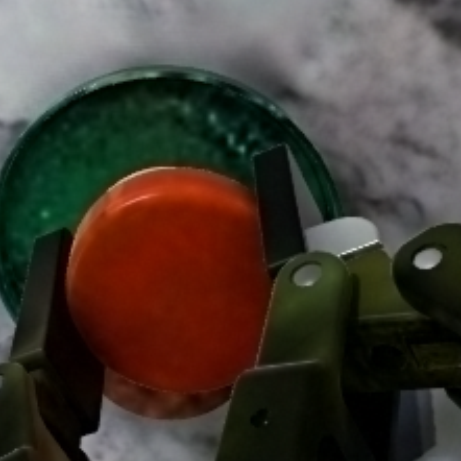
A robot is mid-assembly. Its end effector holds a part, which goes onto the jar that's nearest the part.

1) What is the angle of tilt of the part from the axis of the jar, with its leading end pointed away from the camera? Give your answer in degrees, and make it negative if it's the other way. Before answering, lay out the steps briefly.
If it were straight, the part would be seen about 25° from end-on
It's seen about 31° from end-on
Its rear end leans 31 - 25 = 6° further from the camera, so its leading end points nearer to the camera
=> -6

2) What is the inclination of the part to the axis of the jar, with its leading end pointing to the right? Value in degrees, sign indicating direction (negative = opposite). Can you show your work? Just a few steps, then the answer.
Leading end at (181, 269)
10 mm back along its center line: (179, 297)
If it were straight, that would be at (180, 292)
The difference has a component of 0.7 px to the left
At about 5.46 px/mm, that's 0.7 / 5.46 = 0.1 mm
Its rear end leans asin(0.1 / 10) = 1° that way, so its leading end points to the right
=> +1

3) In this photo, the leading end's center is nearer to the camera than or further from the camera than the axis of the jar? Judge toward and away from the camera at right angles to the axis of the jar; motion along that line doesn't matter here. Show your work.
Leading end at (181, 269), jar at (167, 335)
Gap along the axis ≈ 13.1 mm
Pushed straight on, it lands at (182, 242)
Its miss has a component of 94.4 px nearer to the camera
Scale that way ≈ 4.44 px/mm
Offset = 94.4 / 4.44 = 21.3 mm
=> nearer

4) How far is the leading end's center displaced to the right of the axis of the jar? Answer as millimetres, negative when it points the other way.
+1.9
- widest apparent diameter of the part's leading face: 222 px
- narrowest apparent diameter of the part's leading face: 196 px
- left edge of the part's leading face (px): (69, 260)
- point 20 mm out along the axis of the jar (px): (164, 386)
